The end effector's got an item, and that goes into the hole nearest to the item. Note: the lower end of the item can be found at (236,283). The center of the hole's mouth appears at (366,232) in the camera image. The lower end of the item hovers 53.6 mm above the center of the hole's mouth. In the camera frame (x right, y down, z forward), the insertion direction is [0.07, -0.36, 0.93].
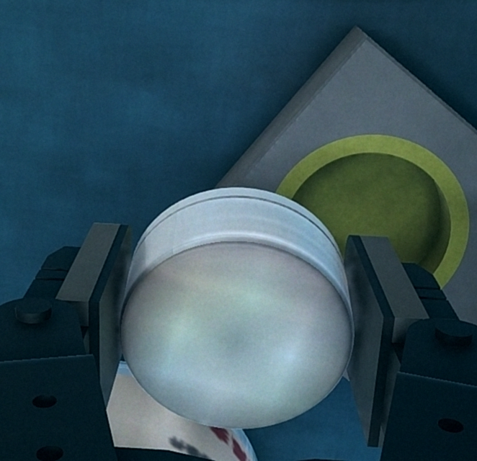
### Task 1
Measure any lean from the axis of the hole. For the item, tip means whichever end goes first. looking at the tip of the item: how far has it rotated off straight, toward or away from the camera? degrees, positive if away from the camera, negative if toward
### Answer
-8°

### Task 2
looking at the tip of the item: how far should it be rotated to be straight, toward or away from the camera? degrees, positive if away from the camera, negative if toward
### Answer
+8°

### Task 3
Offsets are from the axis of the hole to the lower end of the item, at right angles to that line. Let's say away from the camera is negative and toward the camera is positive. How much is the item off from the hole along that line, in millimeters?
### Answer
+16.7 mm

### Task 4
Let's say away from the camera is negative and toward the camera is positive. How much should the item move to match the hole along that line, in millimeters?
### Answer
-16.7 mm

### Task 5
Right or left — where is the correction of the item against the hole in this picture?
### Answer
Right
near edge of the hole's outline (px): (352,154)
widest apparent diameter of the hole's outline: 169 px
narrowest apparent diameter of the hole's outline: 152 px
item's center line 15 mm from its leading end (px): (235,329)
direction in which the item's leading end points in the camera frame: [0.07, -0.48, 0.87]
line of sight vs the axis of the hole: 23°
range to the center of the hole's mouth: 21.3 cm
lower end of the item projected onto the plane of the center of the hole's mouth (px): (237,194)
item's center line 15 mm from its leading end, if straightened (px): (236,319)
